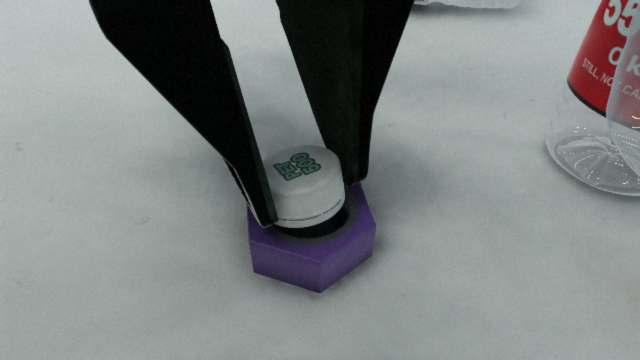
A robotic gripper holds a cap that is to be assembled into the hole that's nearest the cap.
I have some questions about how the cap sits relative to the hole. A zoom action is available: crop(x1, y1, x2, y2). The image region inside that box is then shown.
crop(250, 130, 400, 280)
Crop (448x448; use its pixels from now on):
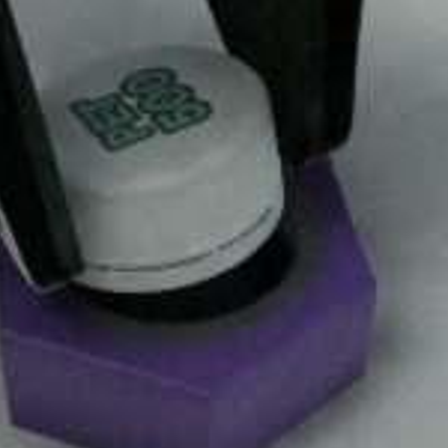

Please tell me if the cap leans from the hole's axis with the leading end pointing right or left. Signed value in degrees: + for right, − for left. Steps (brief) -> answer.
Leading end at (158, 208)
10 mm back along its center line: (145, 140)
If it were straight, that would be at (156, 145)
The difference has a component of 11.4 px left
At about 8.67 px/mm, that's 11.4 / 8.67 = 1.3 mm
Its upper end leans asin(1.3 / 10) = 7° that way, so its leading end points right
Answer: +7

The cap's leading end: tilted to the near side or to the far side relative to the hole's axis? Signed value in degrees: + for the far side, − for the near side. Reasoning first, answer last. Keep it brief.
If it were straight, the cap would be seen about 46° from end-on
It's seen about 53° from end-on
Its upper end leans 53 - 46 = 7° to the far side, so its leading end points to the near side
Answer: -7

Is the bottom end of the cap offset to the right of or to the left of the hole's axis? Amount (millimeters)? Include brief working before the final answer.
Leading end at (158, 208), hole at (173, 226)
Gap along the axis ≈ 3.8 mm
Pushed straight in, it lands at (159, 230)
Its miss has a component of 14.7 px left
Scale that way ≈ 8.15 px/mm
Offset = 14.7 / 8.15 = 1.8 mm
Answer: 1.8 mm left
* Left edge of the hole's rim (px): (46, 229)
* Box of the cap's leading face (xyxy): [35, 136, 283, 293]
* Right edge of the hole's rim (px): (300, 223)
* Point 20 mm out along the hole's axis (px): (171, 100)
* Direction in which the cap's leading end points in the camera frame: [0.13, 0.81, 0.57]
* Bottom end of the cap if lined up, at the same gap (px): (173, 204)
